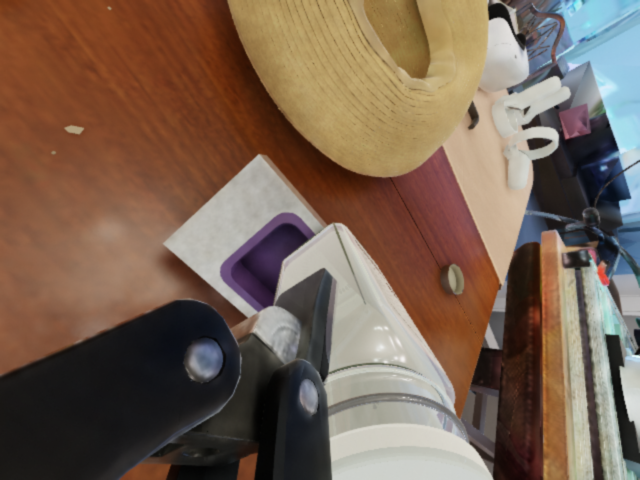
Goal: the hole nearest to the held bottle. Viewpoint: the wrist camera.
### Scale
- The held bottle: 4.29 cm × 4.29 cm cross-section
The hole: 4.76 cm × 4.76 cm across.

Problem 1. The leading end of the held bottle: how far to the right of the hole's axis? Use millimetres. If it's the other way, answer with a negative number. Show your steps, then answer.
Leading end at (330, 267), hole at (285, 274)
Gap along the axis ≈ 3.1 mm
Pushed straight in, it lands at (330, 265)
Its miss has a component of 45.2 px right
Scale that way ≈ 1.76 px/mm
Offset = 45.2 / 1.76 = 25.7 mm
Answer: 25.7
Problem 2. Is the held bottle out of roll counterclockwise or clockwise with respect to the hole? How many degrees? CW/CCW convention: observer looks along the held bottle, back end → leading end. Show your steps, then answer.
Across its leading end, its midline runs from (301, 288) to (361, 245)
Matched to the hole, that would run from (302, 289) to (360, 244)
So it's rolled about 2° clockwise
Answer: Clockwise, 2°
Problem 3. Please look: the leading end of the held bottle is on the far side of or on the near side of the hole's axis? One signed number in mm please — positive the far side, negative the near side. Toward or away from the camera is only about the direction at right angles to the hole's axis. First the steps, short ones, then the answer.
Leading end at (330, 267), hole at (285, 274)
Gap along the axis ≈ 3.1 mm
Pushed straight in, it lands at (330, 265)
Its miss has a component of 5.0 px to the near side
Scale that way ≈ 1.61 px/mm
Offset = 5.0 / 1.61 = 3.1 mm
Answer: -3.1
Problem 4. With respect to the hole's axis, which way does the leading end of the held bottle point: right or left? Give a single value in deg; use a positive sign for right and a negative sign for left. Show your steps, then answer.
Leading end at (330, 267)
50 mm back along its center line: (343, 325)
If it were straight, that would be at (347, 322)
The difference has a component of 4.1 px left
At about 2.68 px/mm, that's 4.1 / 2.68 = 1.5 mm
Its back end leans asin(1.5 / 50) = 2° that way, so its leading end points right
Answer: 2
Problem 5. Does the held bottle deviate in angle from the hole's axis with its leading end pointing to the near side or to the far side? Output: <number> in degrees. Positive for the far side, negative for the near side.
-2
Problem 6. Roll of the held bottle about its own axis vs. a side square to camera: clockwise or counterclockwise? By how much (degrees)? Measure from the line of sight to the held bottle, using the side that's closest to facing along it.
Counterclockwise, 26°
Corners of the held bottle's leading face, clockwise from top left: (277, 263), (338, 216), (382, 272), (324, 312)
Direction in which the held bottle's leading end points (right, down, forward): [-0.05, -0.33, 0.94]
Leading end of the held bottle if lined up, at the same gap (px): (285, 277)
